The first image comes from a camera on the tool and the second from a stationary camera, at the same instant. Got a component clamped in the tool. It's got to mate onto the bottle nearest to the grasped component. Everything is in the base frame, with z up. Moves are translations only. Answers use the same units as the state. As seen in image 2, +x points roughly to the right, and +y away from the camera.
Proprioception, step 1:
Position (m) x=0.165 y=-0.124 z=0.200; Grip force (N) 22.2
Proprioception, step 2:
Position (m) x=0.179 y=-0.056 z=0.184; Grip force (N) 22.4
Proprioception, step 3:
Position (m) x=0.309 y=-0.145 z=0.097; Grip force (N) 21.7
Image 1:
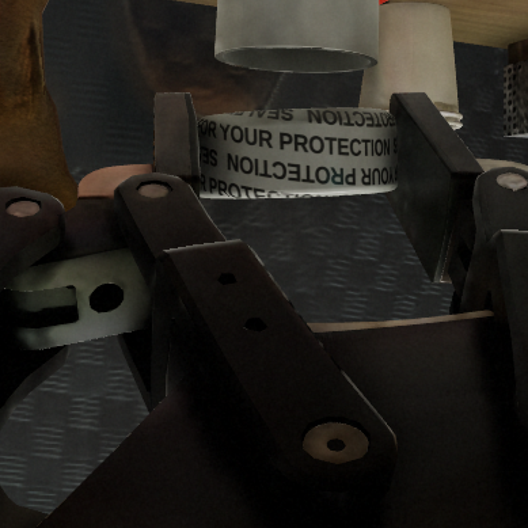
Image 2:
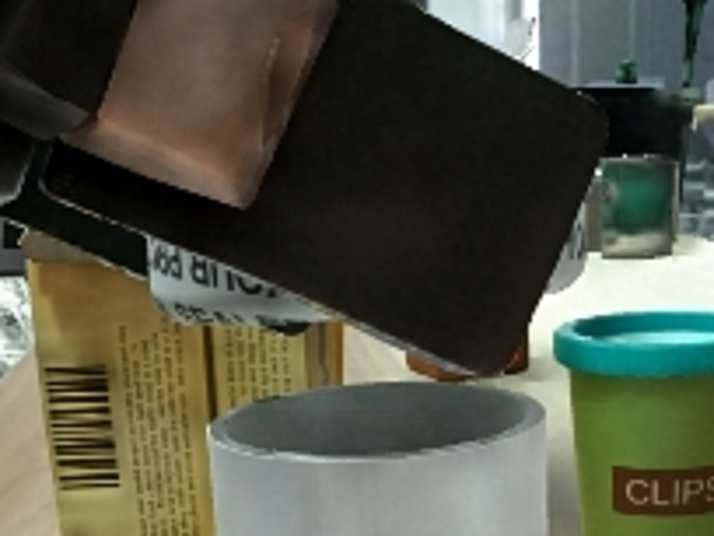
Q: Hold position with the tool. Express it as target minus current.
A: x=0.000 y=0.000 z=0.000
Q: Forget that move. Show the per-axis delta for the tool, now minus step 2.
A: x=0.130 y=-0.089 z=-0.087
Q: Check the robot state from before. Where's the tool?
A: x=0.309 y=-0.145 z=0.097
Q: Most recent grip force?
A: 21.7 N
